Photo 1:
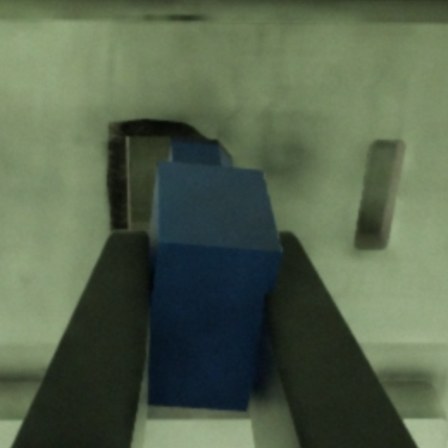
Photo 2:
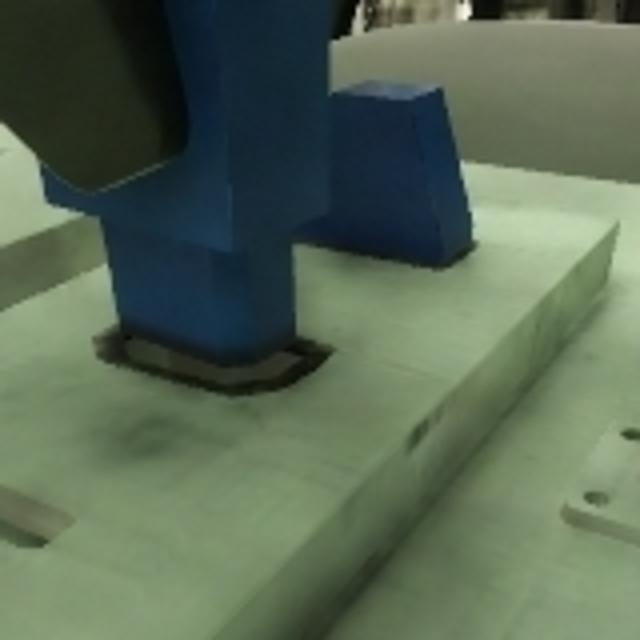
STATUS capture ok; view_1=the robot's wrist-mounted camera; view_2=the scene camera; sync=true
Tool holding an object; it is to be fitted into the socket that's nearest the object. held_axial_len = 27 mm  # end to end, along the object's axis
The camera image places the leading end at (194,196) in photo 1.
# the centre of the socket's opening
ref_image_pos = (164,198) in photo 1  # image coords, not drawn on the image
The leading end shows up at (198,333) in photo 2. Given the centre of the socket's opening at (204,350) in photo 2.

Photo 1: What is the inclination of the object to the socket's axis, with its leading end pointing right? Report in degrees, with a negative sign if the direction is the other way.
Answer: -1
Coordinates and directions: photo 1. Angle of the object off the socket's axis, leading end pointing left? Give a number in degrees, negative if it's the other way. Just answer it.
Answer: 1
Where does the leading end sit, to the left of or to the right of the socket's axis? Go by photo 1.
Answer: right
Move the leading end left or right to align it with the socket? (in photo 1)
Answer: left
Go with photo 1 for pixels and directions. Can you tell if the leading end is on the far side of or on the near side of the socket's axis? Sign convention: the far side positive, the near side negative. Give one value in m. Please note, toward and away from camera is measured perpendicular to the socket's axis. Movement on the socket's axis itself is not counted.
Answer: -0.002
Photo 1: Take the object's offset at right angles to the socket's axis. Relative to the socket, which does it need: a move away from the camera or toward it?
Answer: away
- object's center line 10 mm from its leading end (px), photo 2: (186,219)
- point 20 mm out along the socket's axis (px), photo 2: (181,121)
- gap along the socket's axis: 0.004 m
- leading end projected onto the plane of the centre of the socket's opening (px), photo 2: (202,372)
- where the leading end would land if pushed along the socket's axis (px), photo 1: (193,181)
